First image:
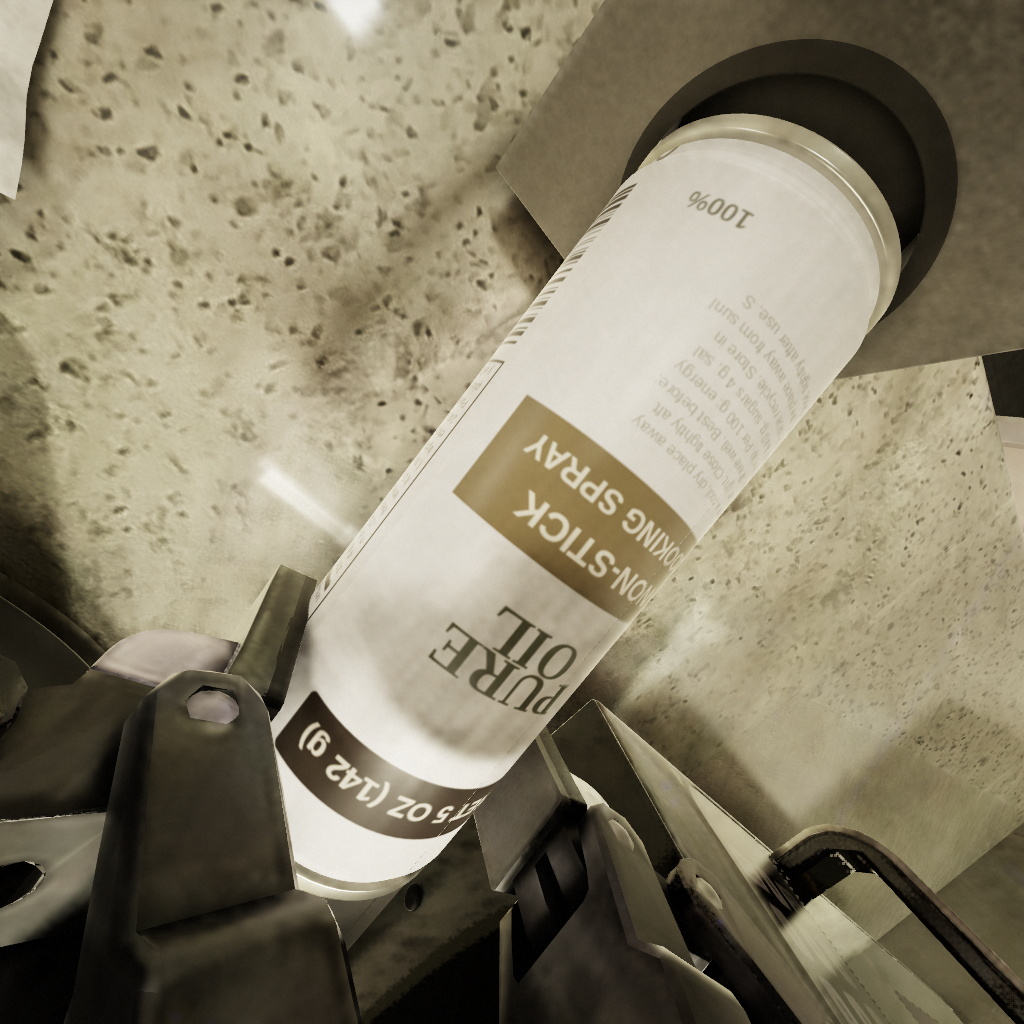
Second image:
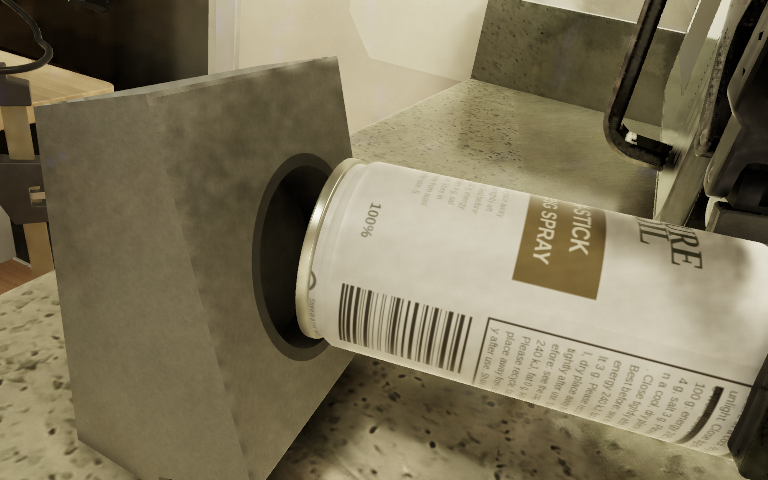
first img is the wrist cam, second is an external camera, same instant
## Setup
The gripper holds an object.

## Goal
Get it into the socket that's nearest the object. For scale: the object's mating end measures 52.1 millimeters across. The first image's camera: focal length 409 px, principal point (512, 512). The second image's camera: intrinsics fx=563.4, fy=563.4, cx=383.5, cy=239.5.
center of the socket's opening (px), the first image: (747, 246)
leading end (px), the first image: (742, 259)
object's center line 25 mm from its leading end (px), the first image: (658, 365)
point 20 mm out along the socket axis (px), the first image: (701, 315)
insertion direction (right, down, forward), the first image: [0.56, -0.80, 0.21]
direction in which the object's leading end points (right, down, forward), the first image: [0.62, -0.78, -0.07]
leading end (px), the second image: (333, 247)
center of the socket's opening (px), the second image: (311, 256)
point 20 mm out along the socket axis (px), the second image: (375, 257)
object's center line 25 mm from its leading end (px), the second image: (418, 268)
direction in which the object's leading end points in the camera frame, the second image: [-0.95, -0.23, 0.20]
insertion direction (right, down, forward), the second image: [-0.93, 0.00, 0.37]
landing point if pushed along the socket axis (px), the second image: (307, 247)
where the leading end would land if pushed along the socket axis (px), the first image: (761, 230)

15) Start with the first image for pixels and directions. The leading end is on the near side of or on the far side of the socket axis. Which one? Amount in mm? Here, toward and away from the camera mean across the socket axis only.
near side, 3.9 mm

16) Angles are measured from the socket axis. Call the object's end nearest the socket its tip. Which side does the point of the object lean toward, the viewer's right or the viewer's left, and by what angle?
The viewer's right, 5°

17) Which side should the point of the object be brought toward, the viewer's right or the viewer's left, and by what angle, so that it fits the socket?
The viewer's left, 5°

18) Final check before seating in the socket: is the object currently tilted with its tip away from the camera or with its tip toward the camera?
It is tilted with its tip 15° toward the camera.
